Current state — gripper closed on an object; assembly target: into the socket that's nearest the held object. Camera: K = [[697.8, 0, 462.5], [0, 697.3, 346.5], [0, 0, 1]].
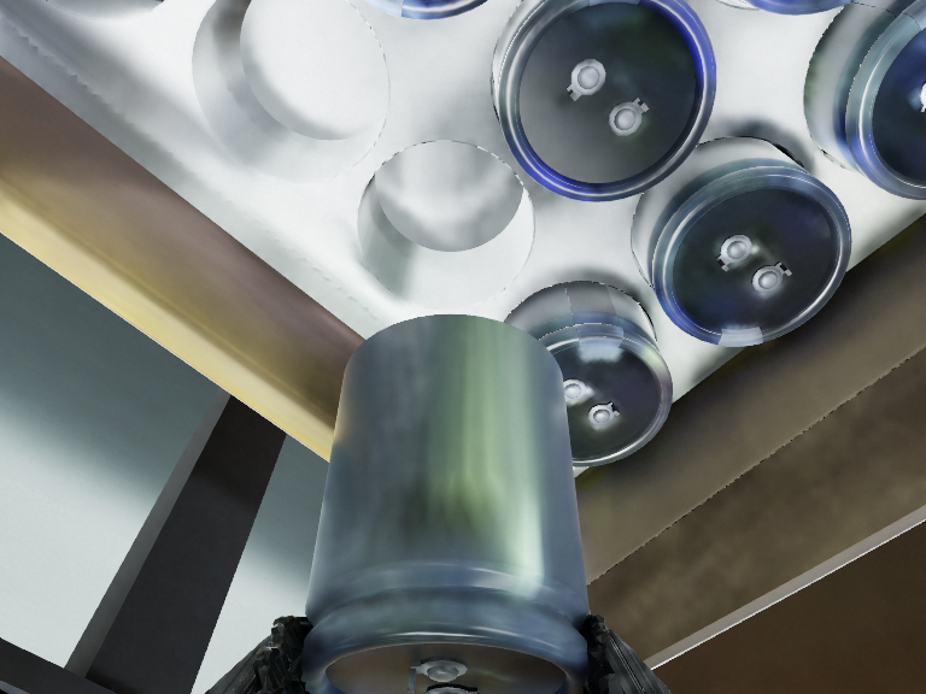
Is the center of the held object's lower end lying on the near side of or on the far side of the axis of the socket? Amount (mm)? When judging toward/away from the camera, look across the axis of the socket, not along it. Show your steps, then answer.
Leading end at (453, 386), socket at (445, 230)
Gap along the axis ≈ 45.1 mm
Pushed straight in, it lands at (458, 276)
Its miss has a component of 44.9 px to the far side
Scale that way ≈ 4.07 px/mm
Offset = 44.9 / 4.07 = 11.0 mm
Answer: 11.0 mm to the far side
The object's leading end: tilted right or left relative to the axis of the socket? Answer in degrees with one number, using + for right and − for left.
-1
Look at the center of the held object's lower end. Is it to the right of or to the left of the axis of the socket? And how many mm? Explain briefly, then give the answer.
Leading end at (453, 386), socket at (445, 230)
Gap along the axis ≈ 45.1 mm
Pushed straight in, it lands at (458, 276)
Its miss has a component of 16.0 px right
Scale that way ≈ 4.41 px/mm
Offset = 16.0 / 4.41 = 3.6 mm
Answer: 3.6 mm right
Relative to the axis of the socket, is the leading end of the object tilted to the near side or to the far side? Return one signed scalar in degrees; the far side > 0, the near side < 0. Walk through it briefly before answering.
If it were straight, the object would be seen about 34° from end-on
It's seen about 51° from end-on
Its back end leans 51 - 34 = 17° to the far side, so its leading end points to the near side
Answer: -17
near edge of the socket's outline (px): (450, 141)
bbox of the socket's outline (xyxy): [357, 141, 533, 308]
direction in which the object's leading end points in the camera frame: [0.01, -0.74, 0.68]
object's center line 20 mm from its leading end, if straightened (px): (449, 461)
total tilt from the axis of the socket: 16°
